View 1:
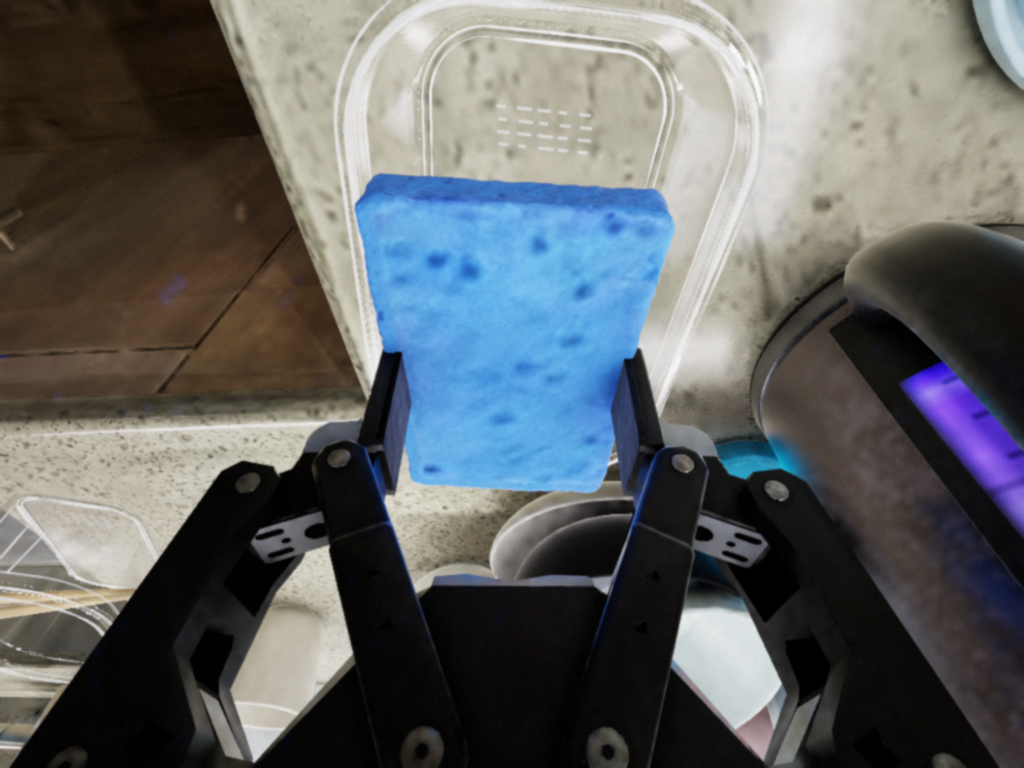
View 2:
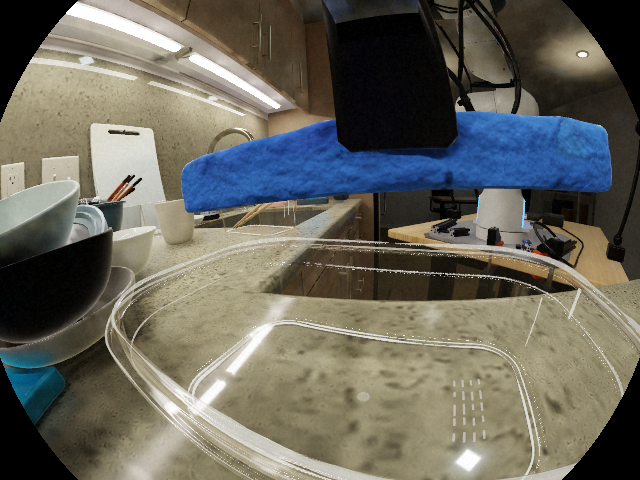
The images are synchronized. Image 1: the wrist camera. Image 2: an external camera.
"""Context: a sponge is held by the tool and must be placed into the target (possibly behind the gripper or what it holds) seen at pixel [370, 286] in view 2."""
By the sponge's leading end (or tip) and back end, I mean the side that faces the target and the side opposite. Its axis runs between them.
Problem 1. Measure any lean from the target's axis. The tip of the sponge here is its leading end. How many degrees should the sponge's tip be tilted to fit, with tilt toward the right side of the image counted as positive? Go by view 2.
-3.1°

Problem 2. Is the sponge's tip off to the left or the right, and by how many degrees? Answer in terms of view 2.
The right, 3.1°

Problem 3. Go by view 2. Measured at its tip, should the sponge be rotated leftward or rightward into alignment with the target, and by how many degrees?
Leftward, 3.1°

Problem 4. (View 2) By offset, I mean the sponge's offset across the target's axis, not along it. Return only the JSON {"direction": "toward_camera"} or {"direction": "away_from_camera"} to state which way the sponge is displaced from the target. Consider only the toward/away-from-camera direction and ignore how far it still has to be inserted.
{"direction": "away_from_camera"}

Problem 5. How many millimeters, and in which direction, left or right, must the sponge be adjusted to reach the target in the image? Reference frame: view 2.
8 mm, left

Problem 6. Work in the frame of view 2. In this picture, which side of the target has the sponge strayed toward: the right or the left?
It has strayed toward the right.

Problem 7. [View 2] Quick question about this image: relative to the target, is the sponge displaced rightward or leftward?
It's displaced rightward.
